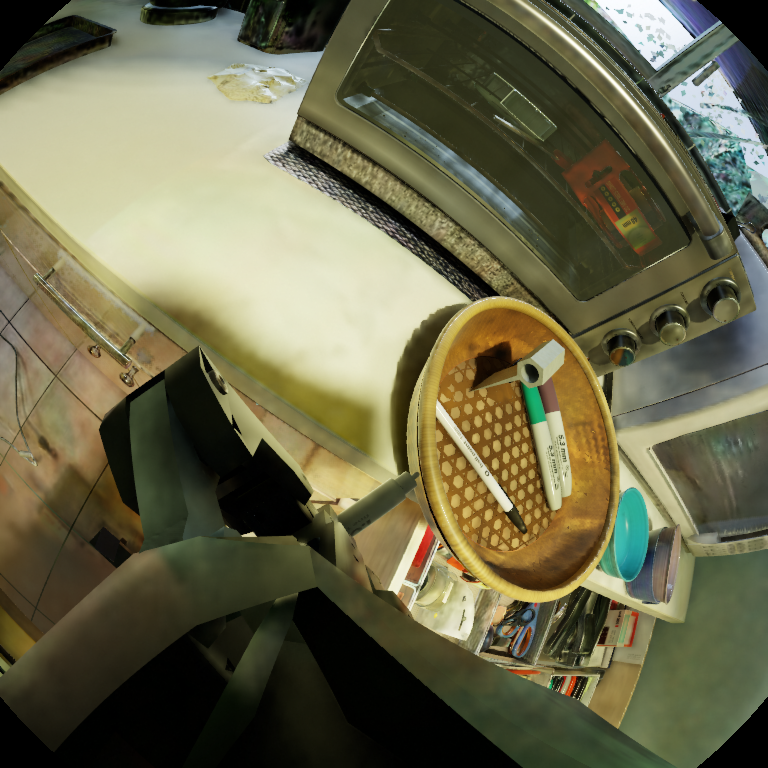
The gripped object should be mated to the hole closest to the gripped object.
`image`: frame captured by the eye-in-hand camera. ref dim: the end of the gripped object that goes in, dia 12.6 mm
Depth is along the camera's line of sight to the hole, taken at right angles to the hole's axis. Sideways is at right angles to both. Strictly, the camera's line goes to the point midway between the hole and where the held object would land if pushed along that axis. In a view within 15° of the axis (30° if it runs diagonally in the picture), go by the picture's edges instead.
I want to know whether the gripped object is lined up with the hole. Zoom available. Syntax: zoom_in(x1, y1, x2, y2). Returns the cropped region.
zoom_in(260, 240, 590, 570)
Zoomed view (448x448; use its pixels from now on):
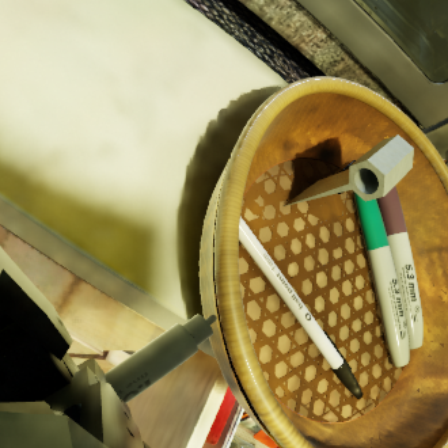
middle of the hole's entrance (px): (366, 181)
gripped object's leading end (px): (216, 316)
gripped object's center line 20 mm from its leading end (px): (171, 348)
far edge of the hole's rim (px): (358, 188)
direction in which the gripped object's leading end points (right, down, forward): [0.79, -0.45, 0.41]
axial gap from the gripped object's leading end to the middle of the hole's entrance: 120.3 mm
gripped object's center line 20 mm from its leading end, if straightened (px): (174, 347)
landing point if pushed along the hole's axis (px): (372, 184)
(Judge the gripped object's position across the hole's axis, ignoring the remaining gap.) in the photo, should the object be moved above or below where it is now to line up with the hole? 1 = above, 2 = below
1
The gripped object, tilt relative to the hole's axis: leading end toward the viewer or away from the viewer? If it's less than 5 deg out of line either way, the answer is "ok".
toward
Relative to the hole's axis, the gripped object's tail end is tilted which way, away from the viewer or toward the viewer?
away
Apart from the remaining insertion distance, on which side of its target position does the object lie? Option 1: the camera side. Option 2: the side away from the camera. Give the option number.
1
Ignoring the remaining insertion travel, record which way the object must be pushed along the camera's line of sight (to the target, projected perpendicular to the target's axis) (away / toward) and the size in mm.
Away, 1.9 mm
